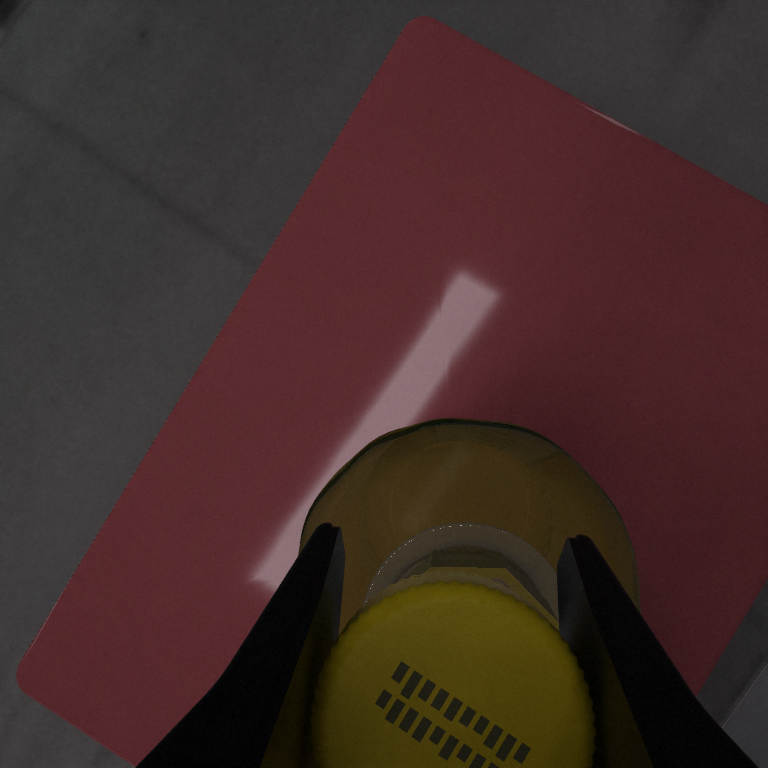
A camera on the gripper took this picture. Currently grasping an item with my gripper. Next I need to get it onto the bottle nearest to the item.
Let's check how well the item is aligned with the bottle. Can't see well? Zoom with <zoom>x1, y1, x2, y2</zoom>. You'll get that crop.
<zoom>200, 328, 640, 768</zoom>
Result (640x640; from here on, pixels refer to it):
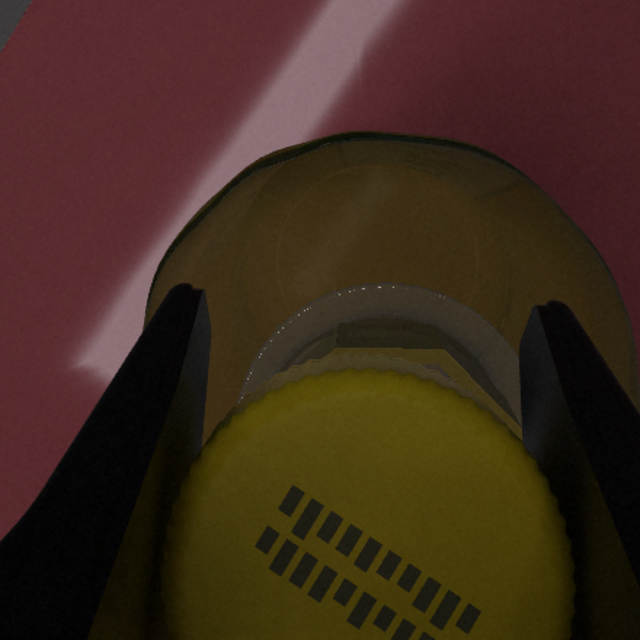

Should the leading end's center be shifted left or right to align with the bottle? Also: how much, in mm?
2.7 mm right

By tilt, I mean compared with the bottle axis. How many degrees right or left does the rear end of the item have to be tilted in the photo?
2° left.

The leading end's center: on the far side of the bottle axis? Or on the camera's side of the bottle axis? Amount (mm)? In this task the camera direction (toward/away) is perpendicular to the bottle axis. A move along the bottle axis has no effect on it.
3.1 mm to the far side

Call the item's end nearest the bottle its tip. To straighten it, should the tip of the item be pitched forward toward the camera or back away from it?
The tip should be pitched forward toward the camera.
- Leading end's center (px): (361, 535)
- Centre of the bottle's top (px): (389, 480)
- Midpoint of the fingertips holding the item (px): (356, 312)
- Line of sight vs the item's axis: 10°
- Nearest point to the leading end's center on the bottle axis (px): (390, 499)
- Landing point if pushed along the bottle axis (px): (361, 514)
